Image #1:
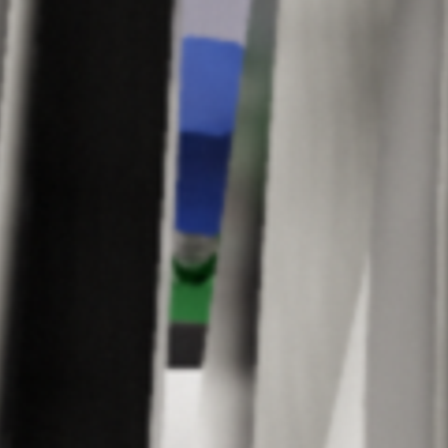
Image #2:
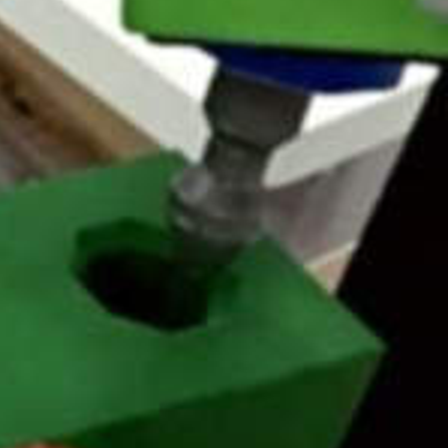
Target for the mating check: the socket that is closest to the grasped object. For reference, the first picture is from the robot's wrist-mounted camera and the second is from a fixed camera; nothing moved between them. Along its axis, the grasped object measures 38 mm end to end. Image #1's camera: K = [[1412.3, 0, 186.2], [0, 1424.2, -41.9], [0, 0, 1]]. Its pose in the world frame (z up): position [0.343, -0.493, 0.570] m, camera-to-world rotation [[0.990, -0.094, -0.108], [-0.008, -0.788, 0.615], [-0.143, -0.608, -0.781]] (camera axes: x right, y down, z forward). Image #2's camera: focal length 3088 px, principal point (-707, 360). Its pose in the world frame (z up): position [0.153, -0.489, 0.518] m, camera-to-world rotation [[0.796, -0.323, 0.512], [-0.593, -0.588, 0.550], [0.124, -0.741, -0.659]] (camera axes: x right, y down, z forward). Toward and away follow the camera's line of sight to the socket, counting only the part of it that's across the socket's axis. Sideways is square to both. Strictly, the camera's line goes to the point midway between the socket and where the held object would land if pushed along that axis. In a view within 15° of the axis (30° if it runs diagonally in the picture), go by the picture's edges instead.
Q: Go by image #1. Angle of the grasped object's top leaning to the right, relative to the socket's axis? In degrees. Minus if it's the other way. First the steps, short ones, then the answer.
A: Lower end at (191, 258)
30 mm back along its center line: (201, 123)
If it were straight, that would be at (157, 152)
The difference has a component of 50.5 px to the right
At about 7.89 px/mm, that's 50.5 / 7.89 = 6.4 mm
Its top leans asin(6.4 / 30) = 12° that way, so its lower end points to the left
=> 12
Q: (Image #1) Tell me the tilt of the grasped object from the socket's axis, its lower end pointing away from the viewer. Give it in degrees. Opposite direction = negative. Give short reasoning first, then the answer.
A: Lower end at (191, 258)
30 mm back along its center line: (201, 123)
If it were straight, that would be at (157, 152)
The difference has a component of 17.1 px away from the viewer
At about 6.8 px/mm, that's 17.1 / 6.8 = 2.5 mm
Its top leans asin(2.5 / 30) = 5° that way, so its lower end points toward the viewer
=> -5
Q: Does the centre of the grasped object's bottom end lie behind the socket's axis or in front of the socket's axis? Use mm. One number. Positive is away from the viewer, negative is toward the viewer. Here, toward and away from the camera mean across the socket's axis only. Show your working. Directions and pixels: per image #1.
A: Image #1: lower end at (191, 258), socket at (191, 250)
Image #2: lower end at (195, 266), socket at (153, 274)
Let g be the gap along the axis, d the offset away from image #1's camera, and s the offset to the right in image #1
s ≈ -0.4 mm
In image #1 it looks -1.1 mm out along the axis: 0.46 g + 0.89 d = -1.1
In image #2 it looks 1.6 mm out along the axis: 0.81 g + 0.13 d + 0.57 s = 1.6
Solving: g = 2.7 mm, d = -2.6 mm
=> -2.6
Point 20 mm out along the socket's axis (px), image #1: (170, 183)
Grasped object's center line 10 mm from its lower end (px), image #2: (242, 139)
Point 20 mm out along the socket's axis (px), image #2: (245, 49)
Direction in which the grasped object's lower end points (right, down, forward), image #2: [-0.19, 0.86, 0.47]
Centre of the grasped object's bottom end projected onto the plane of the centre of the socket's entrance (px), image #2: (184, 294)
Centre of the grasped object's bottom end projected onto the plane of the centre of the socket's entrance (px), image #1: (193, 267)
